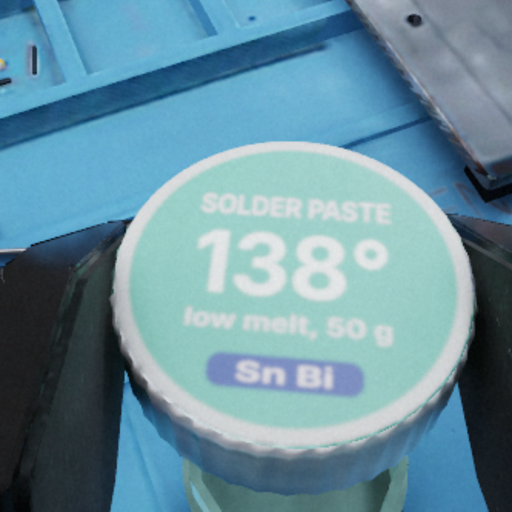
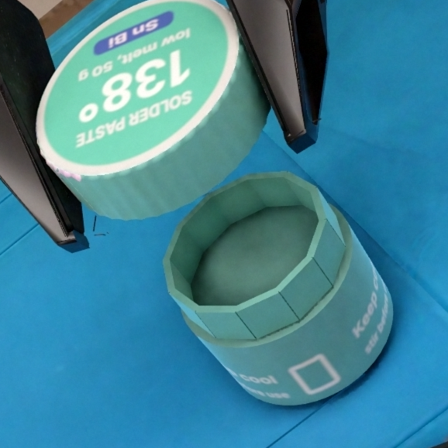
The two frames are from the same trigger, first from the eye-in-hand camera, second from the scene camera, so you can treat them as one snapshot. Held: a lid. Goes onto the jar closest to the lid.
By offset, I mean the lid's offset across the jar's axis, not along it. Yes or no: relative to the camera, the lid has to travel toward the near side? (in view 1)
Yes

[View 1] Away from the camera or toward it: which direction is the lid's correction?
Toward the camera.

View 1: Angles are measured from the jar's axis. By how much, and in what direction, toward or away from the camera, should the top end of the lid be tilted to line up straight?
2° toward the camera

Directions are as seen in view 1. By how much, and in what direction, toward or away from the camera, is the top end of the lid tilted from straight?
2° away from the camera

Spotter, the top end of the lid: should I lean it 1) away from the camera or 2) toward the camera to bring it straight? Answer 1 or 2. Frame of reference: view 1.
2

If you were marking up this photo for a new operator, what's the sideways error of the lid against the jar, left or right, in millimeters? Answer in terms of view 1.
Left, 2 mm

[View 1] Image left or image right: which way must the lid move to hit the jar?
Image right
